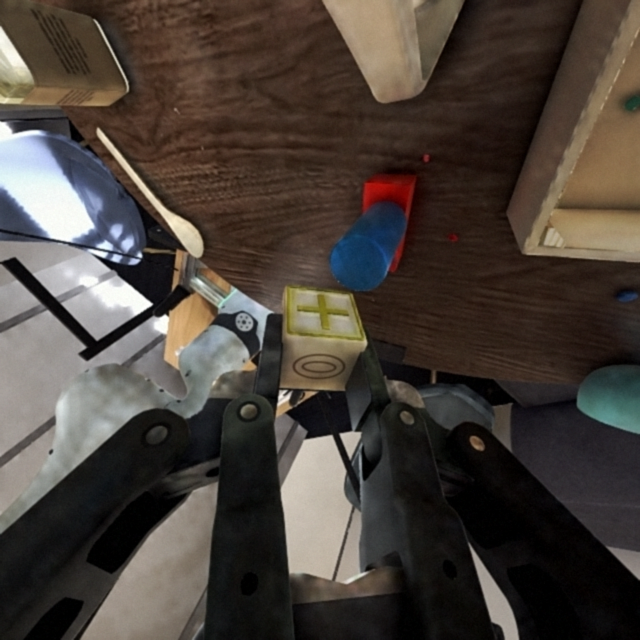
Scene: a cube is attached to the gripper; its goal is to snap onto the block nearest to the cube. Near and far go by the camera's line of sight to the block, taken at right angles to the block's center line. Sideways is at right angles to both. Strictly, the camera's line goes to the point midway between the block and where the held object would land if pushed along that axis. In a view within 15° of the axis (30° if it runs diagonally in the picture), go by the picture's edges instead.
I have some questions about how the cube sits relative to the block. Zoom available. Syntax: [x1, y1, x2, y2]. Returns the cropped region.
[180, 200, 400, 420]
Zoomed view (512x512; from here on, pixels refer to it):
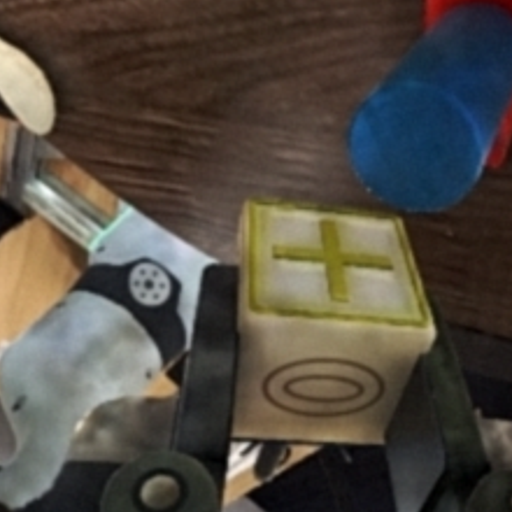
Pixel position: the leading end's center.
(309, 267)
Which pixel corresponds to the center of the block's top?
(410, 154)
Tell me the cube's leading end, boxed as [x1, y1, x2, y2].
[227, 190, 403, 329]
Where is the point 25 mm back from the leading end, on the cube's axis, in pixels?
(317, 363)
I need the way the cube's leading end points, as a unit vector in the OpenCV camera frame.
[-0.07, -0.65, 0.76]
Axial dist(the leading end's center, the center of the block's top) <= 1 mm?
No
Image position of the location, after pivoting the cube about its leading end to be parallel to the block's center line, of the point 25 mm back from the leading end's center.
(248, 355)
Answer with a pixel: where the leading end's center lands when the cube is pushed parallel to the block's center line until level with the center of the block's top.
(361, 194)
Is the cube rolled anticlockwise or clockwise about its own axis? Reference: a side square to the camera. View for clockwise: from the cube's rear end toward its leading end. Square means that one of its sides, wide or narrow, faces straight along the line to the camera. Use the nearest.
Clockwise
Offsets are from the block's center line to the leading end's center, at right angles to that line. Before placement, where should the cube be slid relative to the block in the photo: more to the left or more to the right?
It should be slid more to the right.
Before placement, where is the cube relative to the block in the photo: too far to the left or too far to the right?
It's too far to the left.
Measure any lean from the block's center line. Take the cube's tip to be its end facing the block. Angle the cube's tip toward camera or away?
toward
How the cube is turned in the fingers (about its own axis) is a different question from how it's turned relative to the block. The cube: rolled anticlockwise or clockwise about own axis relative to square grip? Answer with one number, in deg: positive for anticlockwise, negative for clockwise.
0
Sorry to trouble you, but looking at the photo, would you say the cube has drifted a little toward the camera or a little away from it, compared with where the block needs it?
away
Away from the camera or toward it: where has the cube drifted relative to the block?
Away from it
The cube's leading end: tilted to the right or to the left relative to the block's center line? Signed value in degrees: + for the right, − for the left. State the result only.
-24
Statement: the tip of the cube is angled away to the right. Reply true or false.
false
